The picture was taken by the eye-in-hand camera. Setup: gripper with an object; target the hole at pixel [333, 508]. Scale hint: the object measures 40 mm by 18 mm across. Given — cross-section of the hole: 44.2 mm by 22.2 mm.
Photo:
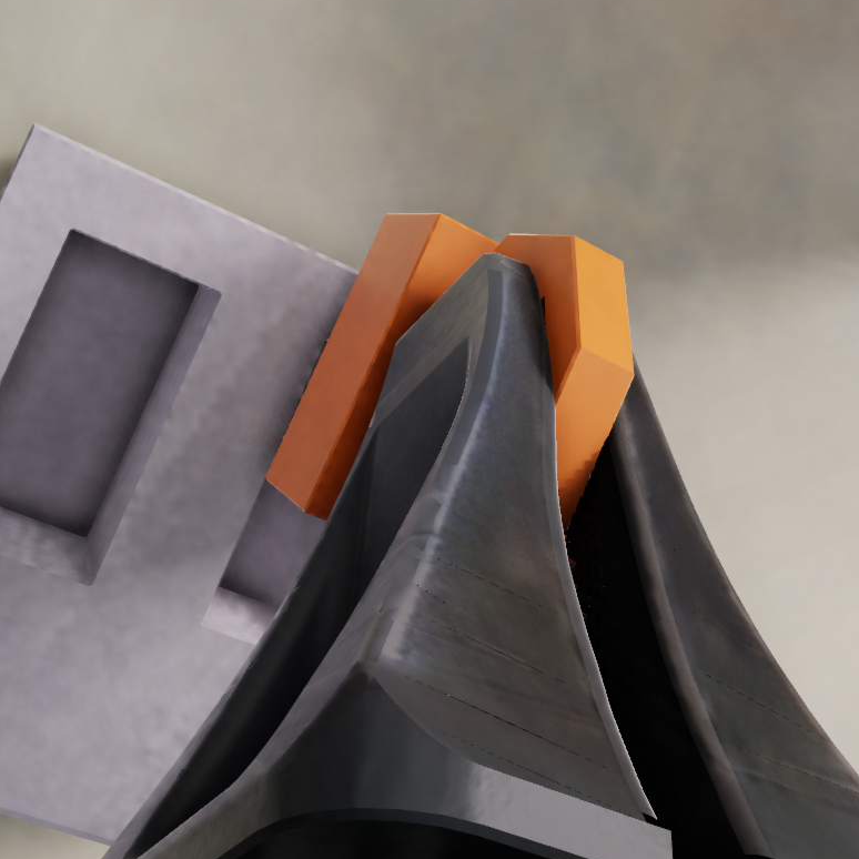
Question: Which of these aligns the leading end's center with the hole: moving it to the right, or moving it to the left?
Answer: Left
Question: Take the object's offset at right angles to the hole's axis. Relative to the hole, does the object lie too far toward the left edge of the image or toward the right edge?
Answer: It lies too far toward the right edge.
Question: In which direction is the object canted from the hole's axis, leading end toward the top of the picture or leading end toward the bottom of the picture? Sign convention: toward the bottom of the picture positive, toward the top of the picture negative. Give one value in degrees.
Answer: -1
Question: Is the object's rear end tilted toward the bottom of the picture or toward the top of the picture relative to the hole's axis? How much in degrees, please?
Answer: Down, 1°
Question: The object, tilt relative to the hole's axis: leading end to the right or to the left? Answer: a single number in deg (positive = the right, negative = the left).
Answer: -4
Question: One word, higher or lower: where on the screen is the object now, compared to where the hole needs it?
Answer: higher
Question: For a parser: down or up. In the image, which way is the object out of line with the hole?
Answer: up
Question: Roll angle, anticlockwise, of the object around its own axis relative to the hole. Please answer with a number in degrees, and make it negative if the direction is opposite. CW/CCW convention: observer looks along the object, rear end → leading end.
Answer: -1
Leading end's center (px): [382, 370]
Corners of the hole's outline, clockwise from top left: [326, 338], [460, 396], [340, 675], [200, 625]
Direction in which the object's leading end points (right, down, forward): [-0.36, -0.06, 0.93]
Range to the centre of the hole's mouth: 18.8 cm
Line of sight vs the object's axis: 19°
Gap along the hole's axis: 8 mm
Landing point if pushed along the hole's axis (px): [368, 364]
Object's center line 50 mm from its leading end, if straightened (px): [501, 419]
